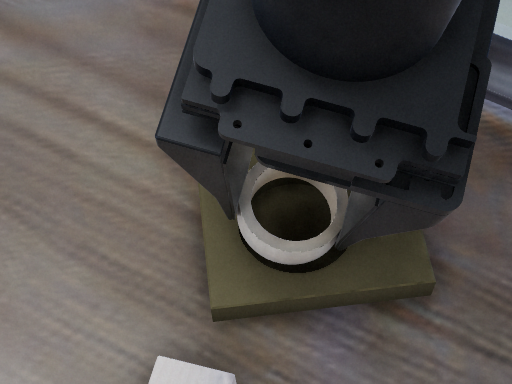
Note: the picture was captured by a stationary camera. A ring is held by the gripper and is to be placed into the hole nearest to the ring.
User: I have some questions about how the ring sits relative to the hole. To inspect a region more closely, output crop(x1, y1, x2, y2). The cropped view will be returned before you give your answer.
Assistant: crop(160, 120, 410, 370)
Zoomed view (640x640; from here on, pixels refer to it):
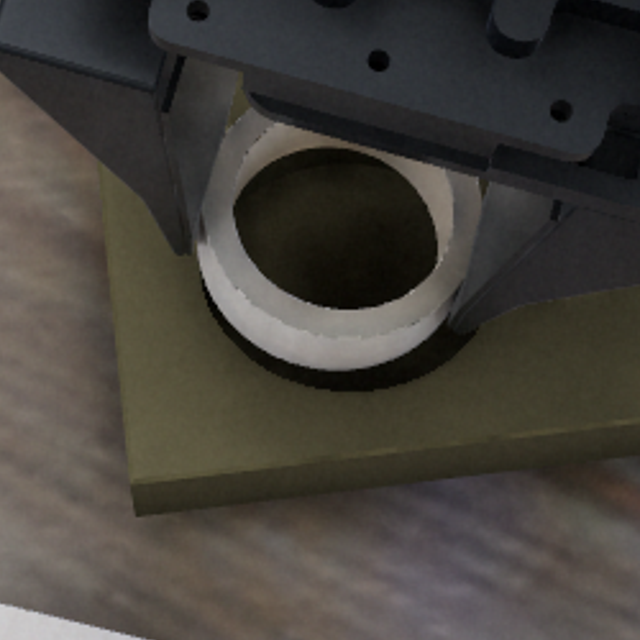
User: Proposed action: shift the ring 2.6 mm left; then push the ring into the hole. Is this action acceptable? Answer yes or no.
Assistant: No. That move goes the wrong way. Swing the ring's back end 6° left and 8° to the far side, pivoting on its lower end. Move the ring 2.6 mm right. Then slide it straight in.
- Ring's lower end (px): [332, 243]
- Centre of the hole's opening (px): [348, 258]
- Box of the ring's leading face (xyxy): [197, 122, 466, 370]
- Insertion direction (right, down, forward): [0.02, 0.53, 0.85]
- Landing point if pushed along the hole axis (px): [331, 256]
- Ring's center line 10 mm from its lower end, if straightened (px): [333, 209]
